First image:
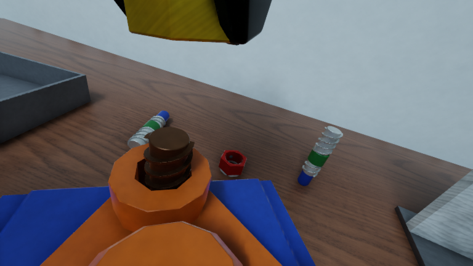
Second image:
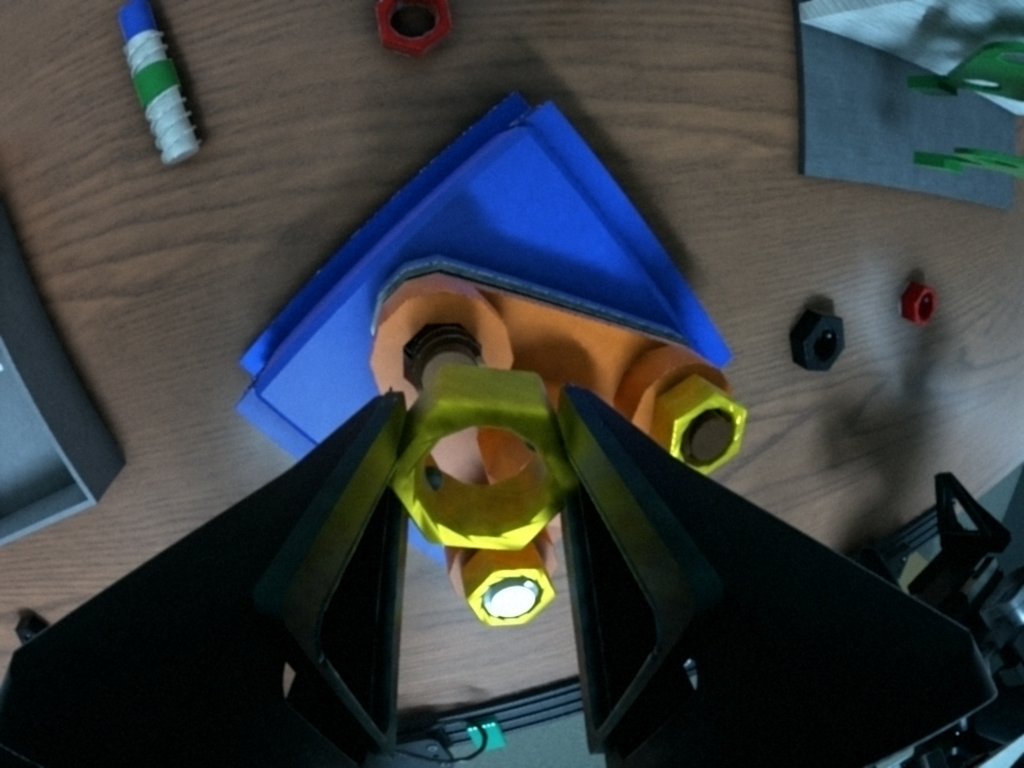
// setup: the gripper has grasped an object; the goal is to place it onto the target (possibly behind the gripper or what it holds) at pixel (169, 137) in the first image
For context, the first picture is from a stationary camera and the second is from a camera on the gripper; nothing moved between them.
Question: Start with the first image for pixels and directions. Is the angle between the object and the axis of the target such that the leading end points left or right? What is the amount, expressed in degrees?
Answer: right, 8°

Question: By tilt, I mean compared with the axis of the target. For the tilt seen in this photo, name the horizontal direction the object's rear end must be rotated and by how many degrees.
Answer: Right, 8°

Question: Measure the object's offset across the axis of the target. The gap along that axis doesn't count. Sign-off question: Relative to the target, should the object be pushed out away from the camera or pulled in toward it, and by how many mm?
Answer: In toward the camera, 1.7 mm

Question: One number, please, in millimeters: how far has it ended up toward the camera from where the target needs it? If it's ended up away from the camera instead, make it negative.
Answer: -1.7 mm

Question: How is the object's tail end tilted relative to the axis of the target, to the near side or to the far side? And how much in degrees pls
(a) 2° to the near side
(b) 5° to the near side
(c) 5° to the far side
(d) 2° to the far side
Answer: c
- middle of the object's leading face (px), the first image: (189, 36)
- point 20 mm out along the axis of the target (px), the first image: (172, 92)
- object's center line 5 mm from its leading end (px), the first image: (189, 18)
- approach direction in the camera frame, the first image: [-0.23, 0.82, 0.53]
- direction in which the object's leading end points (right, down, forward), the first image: [-0.09, 0.86, 0.50]
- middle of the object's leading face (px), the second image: (482, 437)
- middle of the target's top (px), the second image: (451, 379)
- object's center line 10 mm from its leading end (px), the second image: (482, 465)
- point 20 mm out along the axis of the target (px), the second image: (459, 413)
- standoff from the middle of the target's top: 38.9 mm
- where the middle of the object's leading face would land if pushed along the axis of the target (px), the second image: (458, 365)
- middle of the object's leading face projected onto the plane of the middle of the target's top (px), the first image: (180, 135)

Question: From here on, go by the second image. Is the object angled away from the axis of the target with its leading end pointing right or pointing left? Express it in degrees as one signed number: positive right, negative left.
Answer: 9

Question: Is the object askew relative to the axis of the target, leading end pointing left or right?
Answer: right
